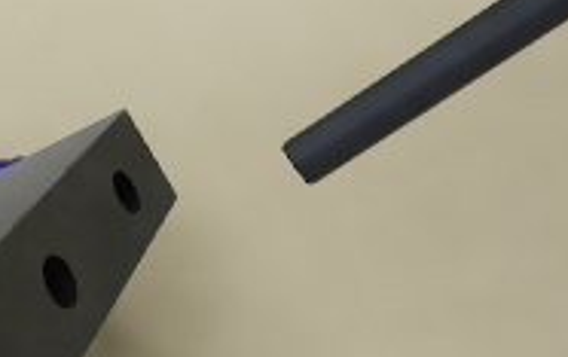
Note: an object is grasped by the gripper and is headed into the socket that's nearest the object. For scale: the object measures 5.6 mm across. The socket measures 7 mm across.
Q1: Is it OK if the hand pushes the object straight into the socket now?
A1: Not yet. Swing the object's rear end 11° down in the image and 10° closer to the camera, pivoting on its leading end. Shift the object 2.1 mm down in the image and 3.3 mm closer to the camera. Then slide it straight in.
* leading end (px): (295,165)
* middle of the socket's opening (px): (60,281)
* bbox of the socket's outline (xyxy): [42, 254, 77, 309]
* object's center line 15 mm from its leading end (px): (413,88)
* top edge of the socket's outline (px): (50,254)
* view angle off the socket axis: 58°
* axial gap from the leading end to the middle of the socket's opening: 32.6 mm
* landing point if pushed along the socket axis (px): (66,260)
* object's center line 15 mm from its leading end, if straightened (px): (427,111)
